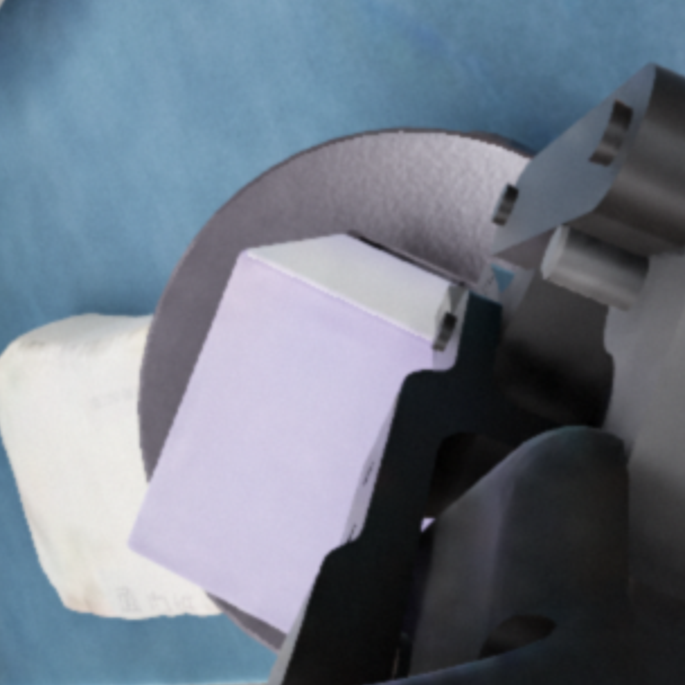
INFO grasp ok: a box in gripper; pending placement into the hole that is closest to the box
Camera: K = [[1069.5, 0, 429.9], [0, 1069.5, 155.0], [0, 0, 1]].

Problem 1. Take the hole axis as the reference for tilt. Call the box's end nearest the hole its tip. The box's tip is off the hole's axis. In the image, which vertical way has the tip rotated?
Up

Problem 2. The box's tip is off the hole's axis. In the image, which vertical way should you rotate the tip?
Down

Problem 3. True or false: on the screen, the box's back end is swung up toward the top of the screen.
False

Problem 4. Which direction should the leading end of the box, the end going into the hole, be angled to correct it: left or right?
left
